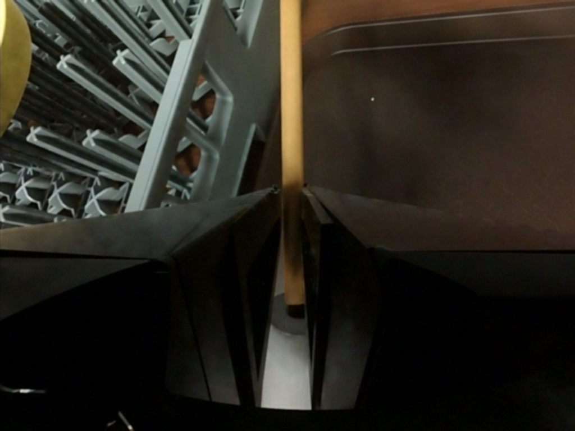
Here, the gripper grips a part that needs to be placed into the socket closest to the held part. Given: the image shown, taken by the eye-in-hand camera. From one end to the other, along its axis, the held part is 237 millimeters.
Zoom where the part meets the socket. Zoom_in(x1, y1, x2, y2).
zoom_in(220, 220, 390, 390)
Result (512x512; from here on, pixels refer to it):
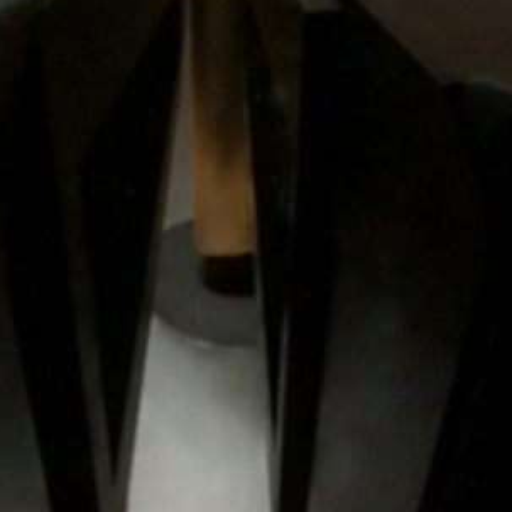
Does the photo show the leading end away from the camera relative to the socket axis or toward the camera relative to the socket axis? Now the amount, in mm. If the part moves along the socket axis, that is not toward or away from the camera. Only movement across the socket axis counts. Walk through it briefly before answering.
Leading end at [224, 249], socket at [236, 272]
Gap along the axis ≈ 10.2 mm
Pushed straight in, it lands at [219, 319]
Its miss has a component of 47.6 px toward the camera
Scale that way ≈ 5.25 px/mm
Offset = 47.6 / 5.25 = 9.1 mm
Final answer: Toward, 9.1 mm
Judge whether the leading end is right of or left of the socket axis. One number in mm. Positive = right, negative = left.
-1.8
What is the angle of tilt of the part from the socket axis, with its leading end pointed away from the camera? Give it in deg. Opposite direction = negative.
-19
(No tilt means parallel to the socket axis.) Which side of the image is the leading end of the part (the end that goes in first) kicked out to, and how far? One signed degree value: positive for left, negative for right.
-4°
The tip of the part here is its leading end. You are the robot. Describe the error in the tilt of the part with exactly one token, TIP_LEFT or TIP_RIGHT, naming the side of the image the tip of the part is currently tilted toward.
TIP_RIGHT
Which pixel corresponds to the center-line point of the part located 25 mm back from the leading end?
[221, 39]
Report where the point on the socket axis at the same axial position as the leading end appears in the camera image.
[240, 207]
